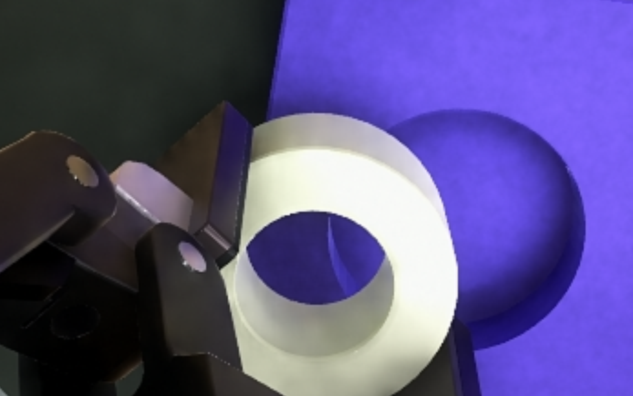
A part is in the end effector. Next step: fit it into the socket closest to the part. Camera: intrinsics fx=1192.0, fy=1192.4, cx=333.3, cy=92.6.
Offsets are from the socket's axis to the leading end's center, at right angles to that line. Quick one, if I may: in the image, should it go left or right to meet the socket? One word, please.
right

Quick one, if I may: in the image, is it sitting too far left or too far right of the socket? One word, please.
left

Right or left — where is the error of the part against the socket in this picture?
Left

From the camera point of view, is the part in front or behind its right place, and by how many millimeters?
In front, 6.8 mm

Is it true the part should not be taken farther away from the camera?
No
